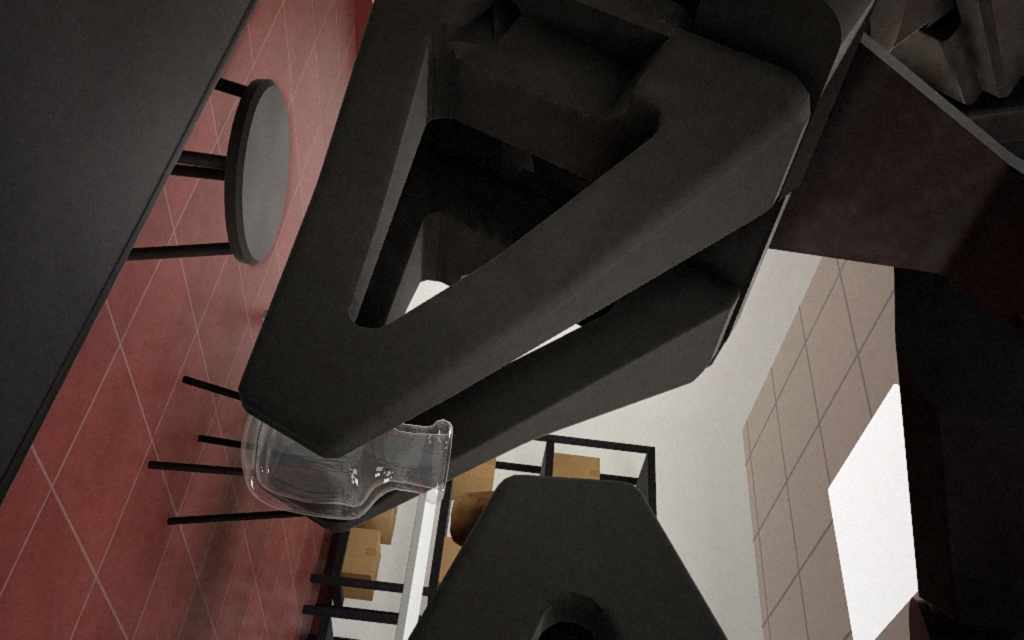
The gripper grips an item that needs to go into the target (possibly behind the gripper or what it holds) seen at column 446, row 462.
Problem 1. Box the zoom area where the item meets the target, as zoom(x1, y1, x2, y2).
zoom(290, 300, 630, 640)
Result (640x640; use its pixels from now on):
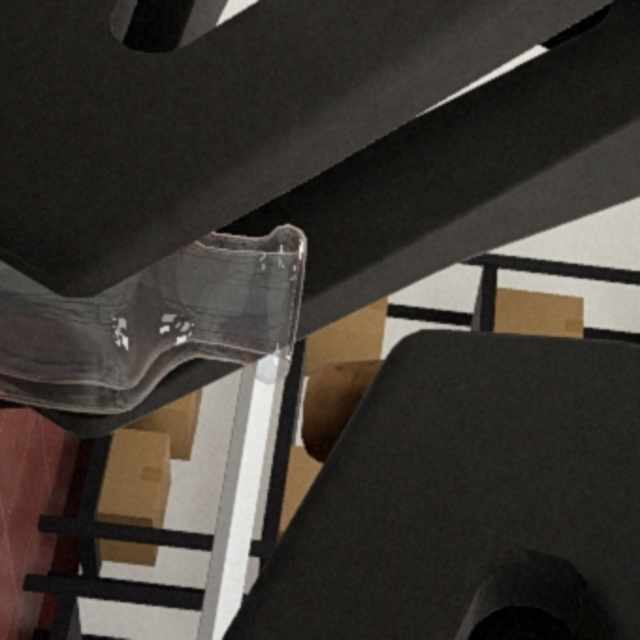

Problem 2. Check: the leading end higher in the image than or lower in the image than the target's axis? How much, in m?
lower, 0.0061 m

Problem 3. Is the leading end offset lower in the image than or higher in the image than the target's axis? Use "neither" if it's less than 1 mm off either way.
lower

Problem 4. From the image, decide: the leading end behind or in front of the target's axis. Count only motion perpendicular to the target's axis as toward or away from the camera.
in front

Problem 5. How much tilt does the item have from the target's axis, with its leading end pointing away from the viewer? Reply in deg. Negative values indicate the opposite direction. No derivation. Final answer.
14

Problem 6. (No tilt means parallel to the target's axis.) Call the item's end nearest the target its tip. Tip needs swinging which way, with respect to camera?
Toward the camera.

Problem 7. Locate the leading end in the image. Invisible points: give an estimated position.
[307, 409]

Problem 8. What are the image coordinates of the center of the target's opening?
[294, 306]

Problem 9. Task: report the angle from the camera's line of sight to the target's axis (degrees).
88 deg

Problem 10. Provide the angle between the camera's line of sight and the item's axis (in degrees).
75 deg

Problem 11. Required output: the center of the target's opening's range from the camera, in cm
12.0 cm

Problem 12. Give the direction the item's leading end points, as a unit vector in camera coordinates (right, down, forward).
[-0.97, -0.06, 0.22]

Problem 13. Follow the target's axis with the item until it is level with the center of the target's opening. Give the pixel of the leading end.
[272, 405]
